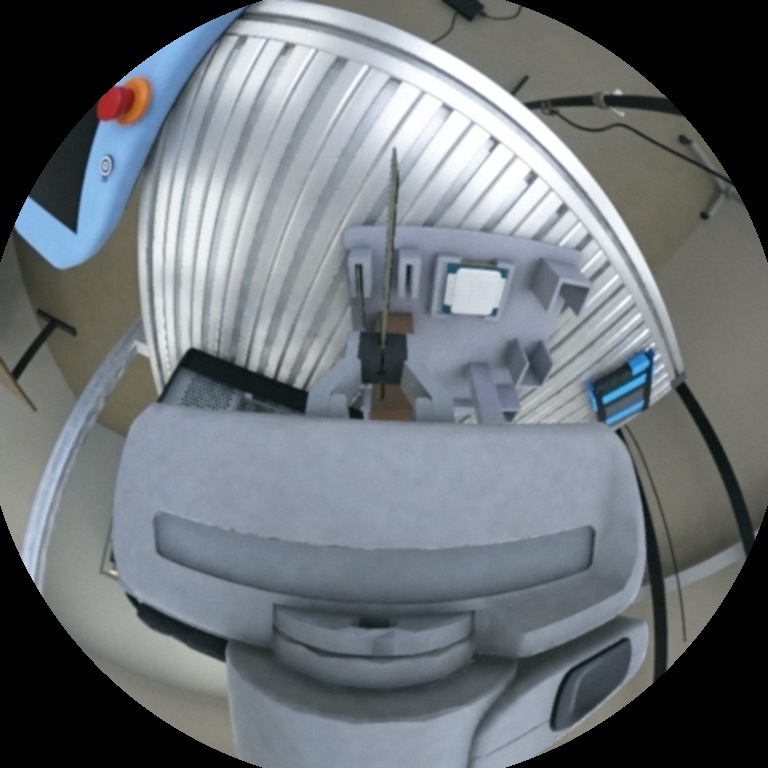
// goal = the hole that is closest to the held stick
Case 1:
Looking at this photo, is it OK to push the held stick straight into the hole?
Not yet. Tilt the held stick's back end 2° left and 9° to the far side, pivoting on its leading end. Move the held stick 2.3 mm right and 17.0 mm to the far side. Then guide it straight in.
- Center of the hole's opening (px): (382, 381)
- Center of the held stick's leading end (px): (379, 392)
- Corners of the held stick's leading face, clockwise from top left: (379, 371), (381, 371), (379, 414), (377, 414)
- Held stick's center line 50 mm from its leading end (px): (382, 339)
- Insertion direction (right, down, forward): [0.00, 0.65, 0.76]
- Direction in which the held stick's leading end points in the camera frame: [-0.04, 0.52, 0.85]
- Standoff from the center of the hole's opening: 9.8 mm
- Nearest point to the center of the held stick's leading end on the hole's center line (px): (382, 372)
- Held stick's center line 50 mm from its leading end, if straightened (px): (378, 328)
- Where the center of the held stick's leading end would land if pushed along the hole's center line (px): (379, 401)
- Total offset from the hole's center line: 17.2 mm
